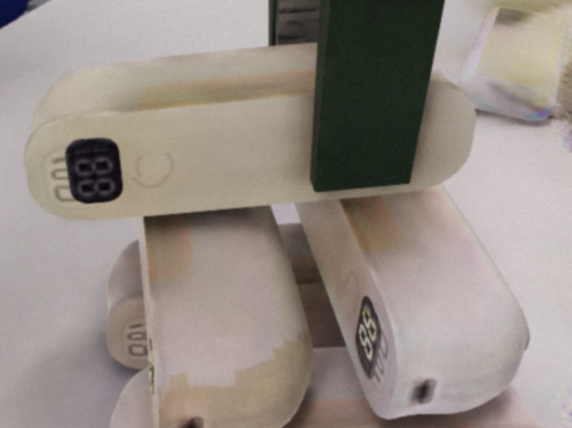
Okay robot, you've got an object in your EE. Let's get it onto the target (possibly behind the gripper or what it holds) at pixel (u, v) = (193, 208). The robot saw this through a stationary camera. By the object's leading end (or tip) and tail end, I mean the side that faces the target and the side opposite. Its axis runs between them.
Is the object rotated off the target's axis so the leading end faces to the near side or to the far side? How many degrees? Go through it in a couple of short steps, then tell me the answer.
If it were straight, the object would be seen about 54° from end-on
It's seen about 54° from end-on
Its tail end leans 54 - 54 = 0°
=> 0°

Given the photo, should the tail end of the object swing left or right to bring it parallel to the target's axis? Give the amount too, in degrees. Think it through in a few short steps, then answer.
Leading end at (238, 176)
30 mm back along its center line: (237, 82)
If it were straight, that would be at (244, 81)
The difference has a component of 7.2 px left
At about 3.94 px/mm, that's 7.2 / 3.94 = 1.8 mm
Its tail end leans asin(1.8 / 30) = 3° that way, so its leading end points right
=> 3° right

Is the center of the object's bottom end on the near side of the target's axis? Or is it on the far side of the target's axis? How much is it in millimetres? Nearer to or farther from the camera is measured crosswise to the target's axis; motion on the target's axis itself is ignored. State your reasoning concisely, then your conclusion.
Leading end at (238, 176), target at (193, 208)
Gap along the axis ≈ 7.3 mm
Pushed straight on, it lands at (237, 198)
Its miss has a component of 13.3 px to the far side
Scale that way ≈ 2.22 px/mm
Offset = 13.3 / 2.22 = 6.0 mm
=> 6.0 mm to the far side
